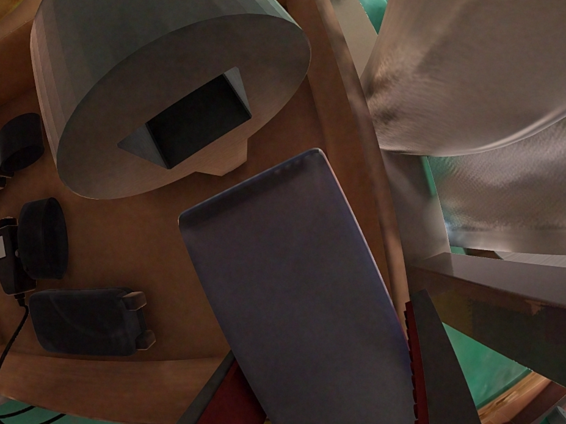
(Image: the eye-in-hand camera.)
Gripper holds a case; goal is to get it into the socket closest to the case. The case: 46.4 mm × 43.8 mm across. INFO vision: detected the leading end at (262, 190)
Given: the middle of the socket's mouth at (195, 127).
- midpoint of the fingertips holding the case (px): (332, 351)
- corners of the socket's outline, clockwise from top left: (114, 145), (237, 65), (252, 117), (169, 170)
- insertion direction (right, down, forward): [-0.53, -0.85, 0.09]
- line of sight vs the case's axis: 78 degrees
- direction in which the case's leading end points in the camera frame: [-0.40, -0.90, 0.19]
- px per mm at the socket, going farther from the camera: 1.1
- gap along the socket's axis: 33.5 mm
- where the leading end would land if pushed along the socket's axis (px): (213, 111)
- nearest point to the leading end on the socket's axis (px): (240, 205)
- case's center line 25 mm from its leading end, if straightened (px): (302, 254)
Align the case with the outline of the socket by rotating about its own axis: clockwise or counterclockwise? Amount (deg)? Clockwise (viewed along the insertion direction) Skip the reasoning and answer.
8 degrees clockwise
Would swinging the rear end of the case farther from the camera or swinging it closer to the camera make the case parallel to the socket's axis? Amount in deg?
5 degrees farther
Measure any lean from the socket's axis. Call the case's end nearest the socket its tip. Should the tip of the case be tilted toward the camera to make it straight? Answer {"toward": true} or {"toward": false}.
{"toward": true}
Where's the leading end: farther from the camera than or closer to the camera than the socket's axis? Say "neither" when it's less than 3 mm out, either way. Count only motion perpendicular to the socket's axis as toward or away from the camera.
closer
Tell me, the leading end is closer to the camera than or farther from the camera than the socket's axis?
closer
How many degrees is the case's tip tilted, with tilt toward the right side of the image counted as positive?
8°
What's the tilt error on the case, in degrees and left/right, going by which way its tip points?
8° right
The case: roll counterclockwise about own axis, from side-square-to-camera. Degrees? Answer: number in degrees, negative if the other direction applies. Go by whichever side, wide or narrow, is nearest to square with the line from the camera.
10
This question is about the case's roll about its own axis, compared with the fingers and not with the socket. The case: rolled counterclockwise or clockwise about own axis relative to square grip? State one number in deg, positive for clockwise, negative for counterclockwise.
14
